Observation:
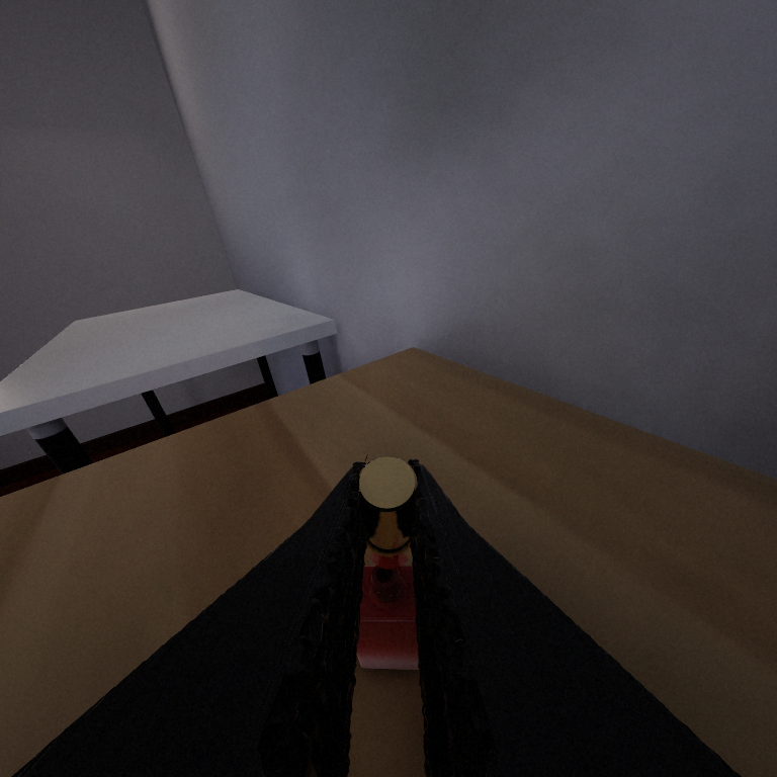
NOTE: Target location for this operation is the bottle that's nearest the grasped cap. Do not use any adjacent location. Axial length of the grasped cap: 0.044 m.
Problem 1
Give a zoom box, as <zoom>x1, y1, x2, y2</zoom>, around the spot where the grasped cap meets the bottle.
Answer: <zoom>290, 430, 500, 640</zoom>
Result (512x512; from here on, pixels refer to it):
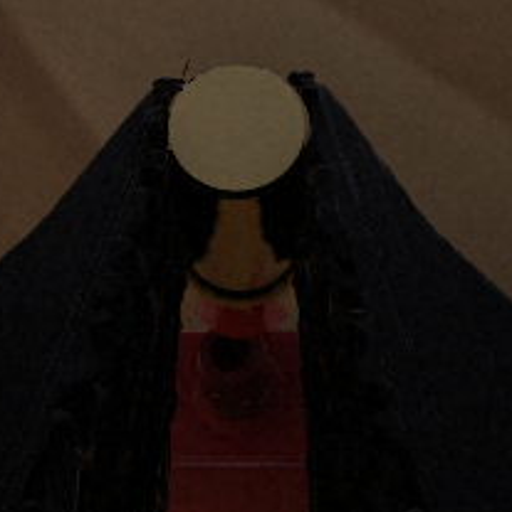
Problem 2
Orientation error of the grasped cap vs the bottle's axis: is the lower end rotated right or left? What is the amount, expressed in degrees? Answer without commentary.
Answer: 2° left
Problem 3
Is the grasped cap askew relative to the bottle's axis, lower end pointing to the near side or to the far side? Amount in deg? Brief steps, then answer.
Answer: Lower end at [242, 271]
30 mm back along its center line: [238, 181]
If it were straight, that would be at [215, 116]
The difference has a component of 59.1 px to the near side
At about 6.21 px/mm, that's 59.1 / 6.21 = 9.5 mm
Its top leans asin(9.5 / 30) = 18° that way, so its lower end points to the far side
Answer: 18° to the far side
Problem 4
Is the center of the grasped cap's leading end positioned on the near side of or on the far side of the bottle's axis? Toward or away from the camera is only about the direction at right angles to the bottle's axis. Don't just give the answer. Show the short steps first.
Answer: Lower end at [242, 271], bottle at [230, 350]
Gap along the axis ≈ 18.7 mm
Pushed straight on, it lands at [256, 349]
Its miss has a component of 5.9 px to the near side
Scale that way ≈ 6.34 px/mm
Offset = 5.9 / 6.34 = 0.9 mm
Answer: near side
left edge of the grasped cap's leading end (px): [183, 285]
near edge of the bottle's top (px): [236, 383]
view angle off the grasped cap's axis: 18°
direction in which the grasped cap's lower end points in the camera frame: [0.02, 0.70, 0.71]
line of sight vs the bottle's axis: 32°
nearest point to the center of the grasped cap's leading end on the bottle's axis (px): [214, 272]
